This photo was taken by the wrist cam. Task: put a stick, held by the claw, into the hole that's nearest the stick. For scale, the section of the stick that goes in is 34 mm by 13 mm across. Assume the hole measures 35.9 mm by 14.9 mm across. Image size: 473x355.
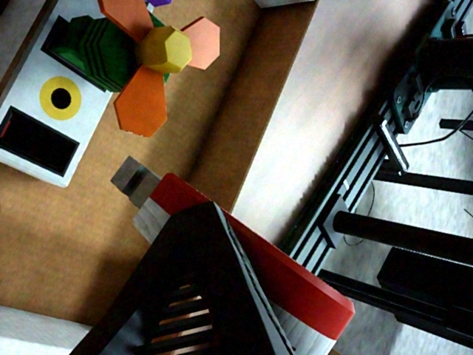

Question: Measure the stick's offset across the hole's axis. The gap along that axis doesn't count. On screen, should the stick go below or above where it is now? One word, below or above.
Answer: above
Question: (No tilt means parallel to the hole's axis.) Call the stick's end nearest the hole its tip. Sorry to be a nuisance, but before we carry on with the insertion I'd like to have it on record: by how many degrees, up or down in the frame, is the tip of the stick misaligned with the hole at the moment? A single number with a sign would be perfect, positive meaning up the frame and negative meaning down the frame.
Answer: +14°
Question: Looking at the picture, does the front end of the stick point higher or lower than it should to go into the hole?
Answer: higher
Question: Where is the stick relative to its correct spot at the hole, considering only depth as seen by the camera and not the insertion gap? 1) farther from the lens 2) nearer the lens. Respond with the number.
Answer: 1
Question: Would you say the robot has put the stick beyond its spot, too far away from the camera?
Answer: Yes
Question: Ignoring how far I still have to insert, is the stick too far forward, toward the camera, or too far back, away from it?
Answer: It's too far back.
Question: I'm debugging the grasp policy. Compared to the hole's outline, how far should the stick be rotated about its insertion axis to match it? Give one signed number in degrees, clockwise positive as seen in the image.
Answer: -4°
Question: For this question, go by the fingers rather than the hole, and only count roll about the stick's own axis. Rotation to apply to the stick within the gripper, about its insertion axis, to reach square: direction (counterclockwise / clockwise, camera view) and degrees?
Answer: clockwise, 12°
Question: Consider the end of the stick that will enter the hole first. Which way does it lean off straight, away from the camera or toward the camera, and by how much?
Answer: Away from the camera, 6°
